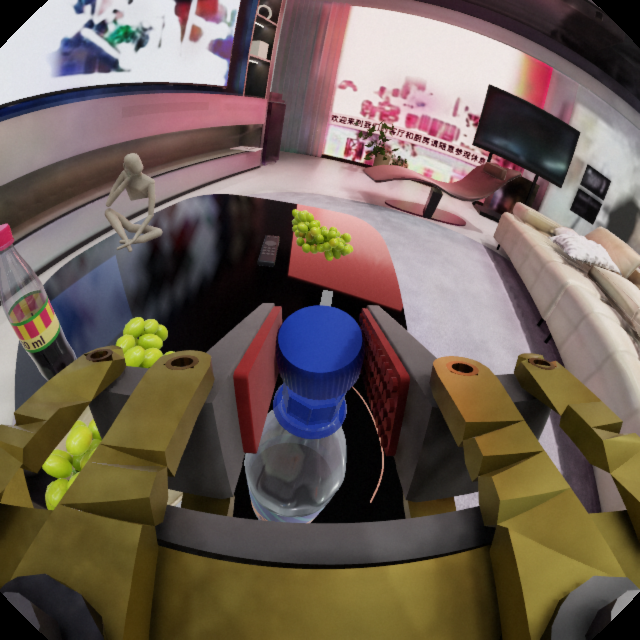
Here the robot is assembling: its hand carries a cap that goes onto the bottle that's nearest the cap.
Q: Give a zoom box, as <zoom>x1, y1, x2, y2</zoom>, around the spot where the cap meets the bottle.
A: <zoom>240, 300, 380, 440</zoom>
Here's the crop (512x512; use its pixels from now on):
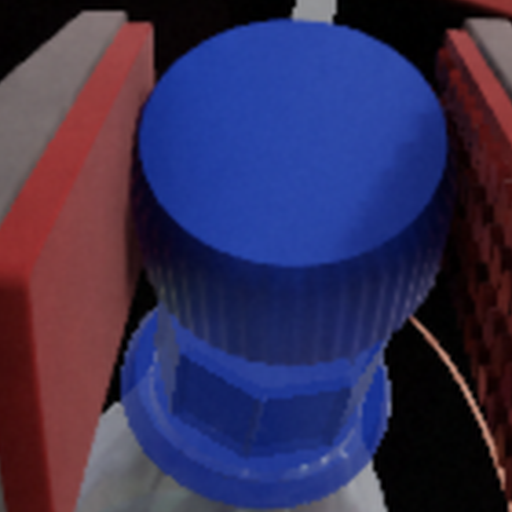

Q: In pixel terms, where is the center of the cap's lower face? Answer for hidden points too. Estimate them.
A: (291, 228)

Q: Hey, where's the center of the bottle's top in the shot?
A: (278, 302)

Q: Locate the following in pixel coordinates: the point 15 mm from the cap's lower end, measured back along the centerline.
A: (293, 138)

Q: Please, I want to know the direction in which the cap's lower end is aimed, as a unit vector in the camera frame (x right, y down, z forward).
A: [-0.01, 0.65, 0.76]

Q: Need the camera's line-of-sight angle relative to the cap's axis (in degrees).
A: 32 deg

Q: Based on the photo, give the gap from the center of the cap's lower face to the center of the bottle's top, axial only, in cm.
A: 1.00 cm

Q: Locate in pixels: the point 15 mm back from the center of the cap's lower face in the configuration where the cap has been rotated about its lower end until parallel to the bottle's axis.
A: (318, 120)

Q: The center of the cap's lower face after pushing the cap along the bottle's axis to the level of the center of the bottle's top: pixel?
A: (276, 289)

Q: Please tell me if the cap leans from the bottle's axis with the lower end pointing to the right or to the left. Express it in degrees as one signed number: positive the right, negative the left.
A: 7

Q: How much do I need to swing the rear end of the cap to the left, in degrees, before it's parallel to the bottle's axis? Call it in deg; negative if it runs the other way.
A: -7

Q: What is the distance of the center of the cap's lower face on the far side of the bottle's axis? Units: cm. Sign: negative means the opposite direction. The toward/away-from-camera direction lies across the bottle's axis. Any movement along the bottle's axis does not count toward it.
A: 0.17

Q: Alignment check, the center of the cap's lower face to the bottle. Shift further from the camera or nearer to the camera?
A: Nearer

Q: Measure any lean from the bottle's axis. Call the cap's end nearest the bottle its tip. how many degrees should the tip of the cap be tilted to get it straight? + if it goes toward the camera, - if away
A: +11°

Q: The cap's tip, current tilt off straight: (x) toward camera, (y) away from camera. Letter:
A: y
